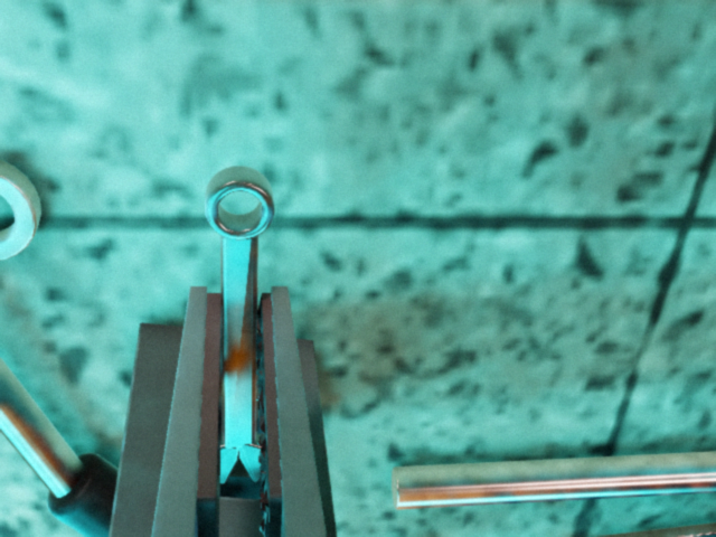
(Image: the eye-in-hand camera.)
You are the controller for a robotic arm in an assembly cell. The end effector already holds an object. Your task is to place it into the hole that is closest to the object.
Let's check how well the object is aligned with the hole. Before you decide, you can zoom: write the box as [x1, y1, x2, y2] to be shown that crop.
[110, 287, 360, 537]
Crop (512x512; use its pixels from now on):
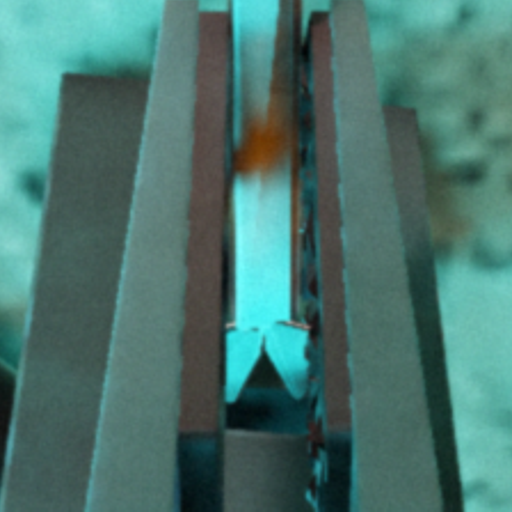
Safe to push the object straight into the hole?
Not yet. Swing the object's rear end 8.7 degrees right, pivoting on its leading end. Move the object 3.4 mm right and 1.1 mm closer to the camera. Then slide it straight in.
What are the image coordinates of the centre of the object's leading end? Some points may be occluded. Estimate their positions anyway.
[263, 388]
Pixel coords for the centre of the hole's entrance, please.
[288, 411]
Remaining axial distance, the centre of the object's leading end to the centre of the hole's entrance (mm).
1.7 mm
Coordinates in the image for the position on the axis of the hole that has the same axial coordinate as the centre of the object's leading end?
[290, 401]
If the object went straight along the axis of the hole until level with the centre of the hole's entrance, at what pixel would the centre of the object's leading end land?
[261, 398]
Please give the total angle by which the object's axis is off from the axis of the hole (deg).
8.7
